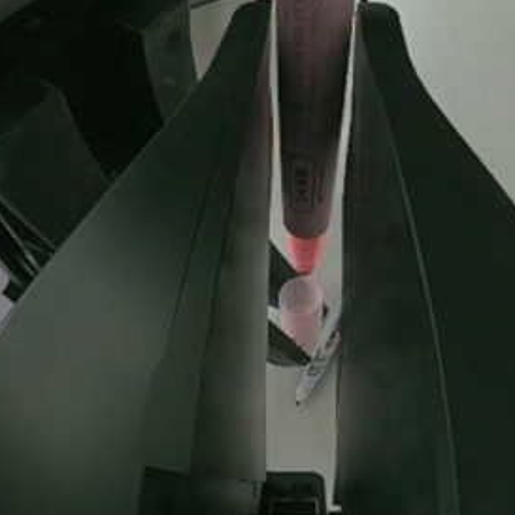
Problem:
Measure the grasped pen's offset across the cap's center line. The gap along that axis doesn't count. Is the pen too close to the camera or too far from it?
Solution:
Too far
